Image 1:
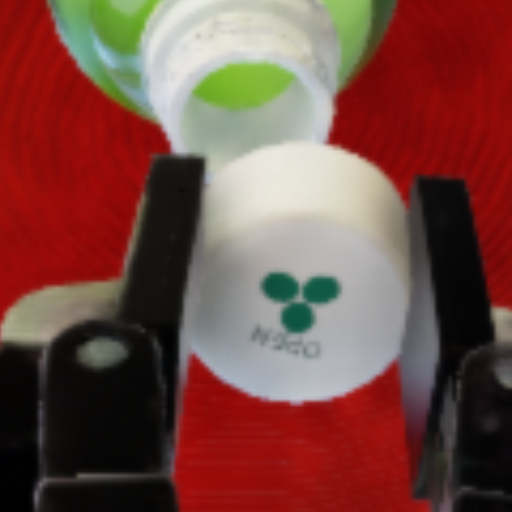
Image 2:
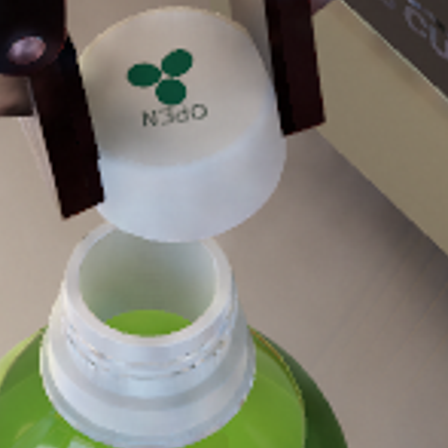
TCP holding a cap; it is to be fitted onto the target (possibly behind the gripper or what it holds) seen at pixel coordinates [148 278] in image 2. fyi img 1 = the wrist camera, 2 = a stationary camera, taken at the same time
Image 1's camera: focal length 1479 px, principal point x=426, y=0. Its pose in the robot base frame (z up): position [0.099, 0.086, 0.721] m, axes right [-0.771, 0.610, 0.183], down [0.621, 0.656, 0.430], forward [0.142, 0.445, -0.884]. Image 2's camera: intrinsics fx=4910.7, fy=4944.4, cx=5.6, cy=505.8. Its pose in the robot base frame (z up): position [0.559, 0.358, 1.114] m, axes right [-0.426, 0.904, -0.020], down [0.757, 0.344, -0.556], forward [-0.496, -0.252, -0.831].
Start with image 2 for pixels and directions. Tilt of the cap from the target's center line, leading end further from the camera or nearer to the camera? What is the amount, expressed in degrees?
Further, 2 deg
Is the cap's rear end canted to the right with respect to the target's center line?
No
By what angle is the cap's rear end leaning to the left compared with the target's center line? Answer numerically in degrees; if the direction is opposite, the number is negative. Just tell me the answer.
+7
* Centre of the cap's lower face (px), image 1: x=300, y=234
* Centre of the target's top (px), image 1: x=250, y=121
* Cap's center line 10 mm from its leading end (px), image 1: x=299, y=277
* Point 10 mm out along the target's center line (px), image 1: x=255, y=156
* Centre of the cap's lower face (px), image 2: x=182, y=159
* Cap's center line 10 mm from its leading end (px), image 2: x=175, y=118
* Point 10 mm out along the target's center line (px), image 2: x=148, y=238
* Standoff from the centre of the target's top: 28.1 mm
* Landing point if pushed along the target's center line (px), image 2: x=181, y=276
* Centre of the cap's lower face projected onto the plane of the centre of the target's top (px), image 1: x=280, y=129
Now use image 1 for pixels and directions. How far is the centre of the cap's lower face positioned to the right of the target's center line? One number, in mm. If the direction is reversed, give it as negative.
+4.3
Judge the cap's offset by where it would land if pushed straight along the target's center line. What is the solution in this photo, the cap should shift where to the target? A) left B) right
A
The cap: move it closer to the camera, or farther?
Closer
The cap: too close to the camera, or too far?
Too far
